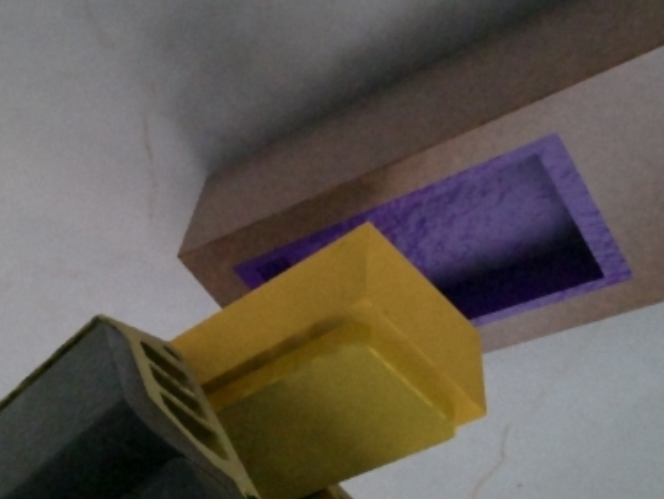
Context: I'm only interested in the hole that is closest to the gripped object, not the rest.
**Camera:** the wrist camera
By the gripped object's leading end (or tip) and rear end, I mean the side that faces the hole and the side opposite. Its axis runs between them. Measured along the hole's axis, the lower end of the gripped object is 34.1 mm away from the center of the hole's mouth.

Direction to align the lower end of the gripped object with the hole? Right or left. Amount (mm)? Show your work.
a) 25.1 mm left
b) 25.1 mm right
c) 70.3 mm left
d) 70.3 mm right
Leading end at x=290, y=350, hole at x=420, y=272
Gap along the axis ≈ 34.1 mm
Pushed straight in, it lands at x=310, y=241
Its miss has a component of 112.6 px left
Scale that way ≈ 4.48 px/mm
Offset = 112.6 / 4.48 = 25.1 mm
So: b
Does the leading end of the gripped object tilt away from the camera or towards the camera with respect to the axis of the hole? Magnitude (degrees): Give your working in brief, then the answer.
Leading end at x=290, y=350
20 mm back along its center line: x=277, y=432
If it were straight, that would be at x=275, y=432
The difference has a component of 0.2 px towards the camera
At about 3.55 px/mm, that's 0.2 / 3.55 = 0.1 mm
Its rear end leans asin(0.1 / 20) = 0° that way
So: 0 deg
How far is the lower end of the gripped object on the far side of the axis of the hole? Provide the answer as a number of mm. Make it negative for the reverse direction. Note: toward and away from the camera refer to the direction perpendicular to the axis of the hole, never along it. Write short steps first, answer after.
Leading end at x=290, y=350, hole at x=420, y=272
Gap along the axis ≈ 34.1 mm
Pushed straight in, it lands at x=310, y=241
Its miss has a component of 19.7 px towards the camera
Scale that way ≈ 3.38 px/mm
Offset = 19.7 / 3.38 = 5.8 mm
So: -5.8
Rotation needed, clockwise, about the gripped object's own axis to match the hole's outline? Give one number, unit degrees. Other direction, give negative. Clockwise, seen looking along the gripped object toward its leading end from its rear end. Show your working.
Across its leading end, its midline runs from x=234, y=301 to x=343, y=396
Matched to the hole, that would run from x=245, y=296 to x=332, y=400
So it's rolled about 9° counterclockwise
So: 9
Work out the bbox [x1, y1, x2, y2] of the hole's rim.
[254, 152, 605, 363]
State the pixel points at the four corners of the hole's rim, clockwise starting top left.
x=254, y=267, x=536, y=152, x=605, y=277, x=332, y=363
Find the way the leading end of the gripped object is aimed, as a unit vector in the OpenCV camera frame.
[0.19, -0.62, 0.76]
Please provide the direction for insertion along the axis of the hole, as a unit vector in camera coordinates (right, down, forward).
[0.21, -0.62, 0.76]
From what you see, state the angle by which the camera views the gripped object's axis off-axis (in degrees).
47
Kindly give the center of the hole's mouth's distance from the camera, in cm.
18.8 cm
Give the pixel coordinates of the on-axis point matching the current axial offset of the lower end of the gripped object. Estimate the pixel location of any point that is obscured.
x=418, y=386
